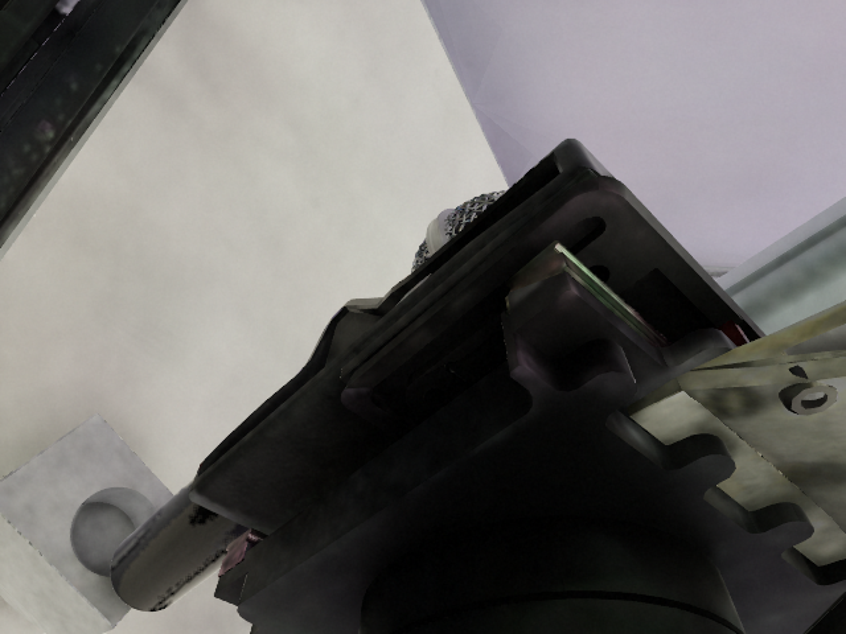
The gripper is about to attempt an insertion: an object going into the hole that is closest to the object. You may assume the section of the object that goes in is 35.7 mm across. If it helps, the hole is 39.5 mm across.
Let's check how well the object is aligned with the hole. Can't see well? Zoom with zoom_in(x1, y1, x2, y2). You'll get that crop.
zoom_in(0, 374, 260, 634)
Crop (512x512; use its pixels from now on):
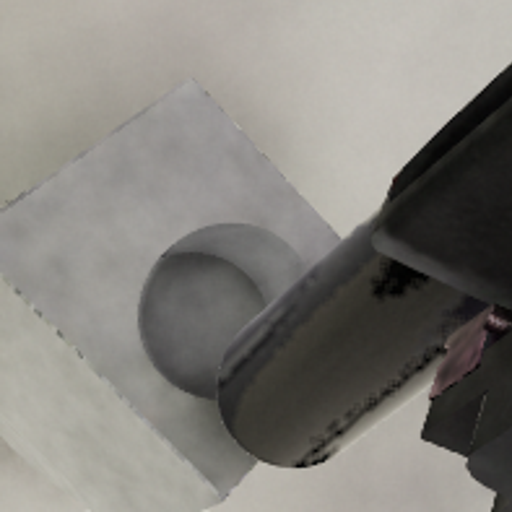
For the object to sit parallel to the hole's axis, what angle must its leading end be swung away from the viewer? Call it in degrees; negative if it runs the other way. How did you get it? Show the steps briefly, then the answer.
If it were straight, the object would be seen about 28° from end-on
It's seen about 31° from end-on
Its tail end leans 31 - 28 = 3° away from the viewer, so its leading end points toward the viewer
Answer: 3
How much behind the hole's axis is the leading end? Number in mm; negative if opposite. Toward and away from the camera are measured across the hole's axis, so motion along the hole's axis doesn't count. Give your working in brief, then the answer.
Leading end at (294,388), hole at (231,308)
Gap along the axis ≈ 4.6 mm
Pushed straight in, it lands at (284,393)
Its miss has a component of 11.9 px away from the viewer
Scale that way ≈ 4.58 px/mm
Offset = 11.9 / 4.58 = 2.6 mm
Answer: 2.6
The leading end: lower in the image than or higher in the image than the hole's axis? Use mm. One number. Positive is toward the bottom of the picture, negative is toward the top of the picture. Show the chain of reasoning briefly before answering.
Leading end at (294,388), hole at (231,308)
Gap along the axis ≈ 4.6 mm
Pushed straight in, it lands at (284,393)
Its miss has a component of 100.2 px toward the bottom of the picture
Scale that way ≈ 4.41 px/mm
Offset = 100.2 / 4.41 = 22.7 mm
Answer: 22.7
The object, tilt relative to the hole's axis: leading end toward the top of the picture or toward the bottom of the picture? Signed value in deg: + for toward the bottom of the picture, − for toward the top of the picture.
7
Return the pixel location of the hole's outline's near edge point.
(145,352)
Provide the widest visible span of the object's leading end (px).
160
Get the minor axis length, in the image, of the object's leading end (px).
154
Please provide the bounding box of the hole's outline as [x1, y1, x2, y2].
[138, 222, 315, 399]
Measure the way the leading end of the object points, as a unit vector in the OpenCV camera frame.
[-0.68, 0.58, 0.45]
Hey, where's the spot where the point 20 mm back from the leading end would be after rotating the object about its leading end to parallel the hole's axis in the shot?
(339,365)
